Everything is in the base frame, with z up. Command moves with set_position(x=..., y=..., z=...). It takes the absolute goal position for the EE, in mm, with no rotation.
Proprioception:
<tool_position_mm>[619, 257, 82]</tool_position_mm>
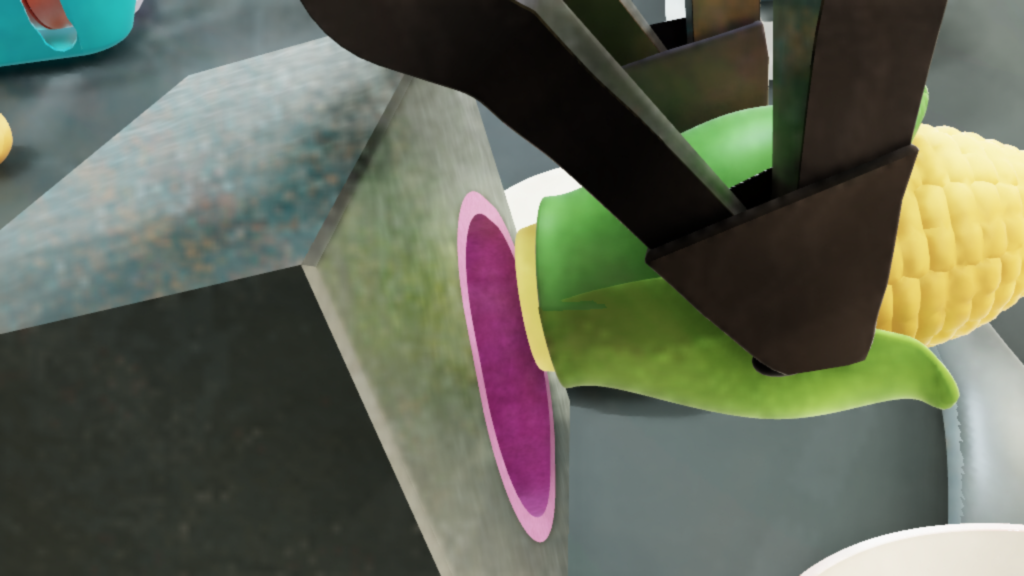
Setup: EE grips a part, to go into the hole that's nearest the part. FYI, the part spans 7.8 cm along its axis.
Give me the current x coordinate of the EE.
619
